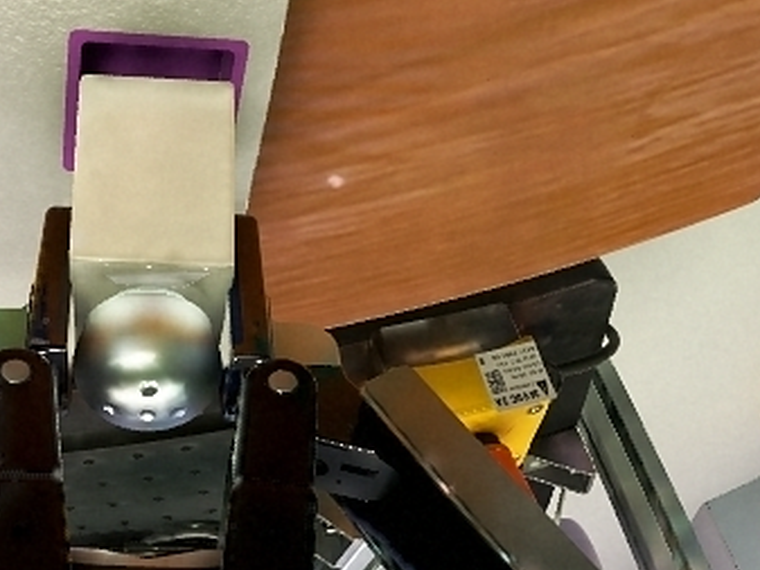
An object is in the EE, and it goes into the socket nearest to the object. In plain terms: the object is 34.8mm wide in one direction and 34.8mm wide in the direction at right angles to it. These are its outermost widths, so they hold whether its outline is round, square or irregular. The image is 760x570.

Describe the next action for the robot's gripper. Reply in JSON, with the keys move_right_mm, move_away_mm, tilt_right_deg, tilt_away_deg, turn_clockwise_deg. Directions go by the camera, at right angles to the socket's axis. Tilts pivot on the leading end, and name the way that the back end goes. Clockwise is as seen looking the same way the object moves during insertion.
{"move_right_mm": 0.0, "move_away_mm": -2.2, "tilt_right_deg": 3, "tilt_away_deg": 2, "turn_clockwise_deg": 3}
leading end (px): (153, 138)
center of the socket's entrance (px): (152, 109)
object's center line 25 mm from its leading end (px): (151, 207)
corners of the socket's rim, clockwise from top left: (81, 41), (236, 50), (215, 169), (74, 162)
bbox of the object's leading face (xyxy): [80, 71, 234, 197]
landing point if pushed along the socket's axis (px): (152, 116)
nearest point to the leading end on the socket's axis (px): (153, 131)
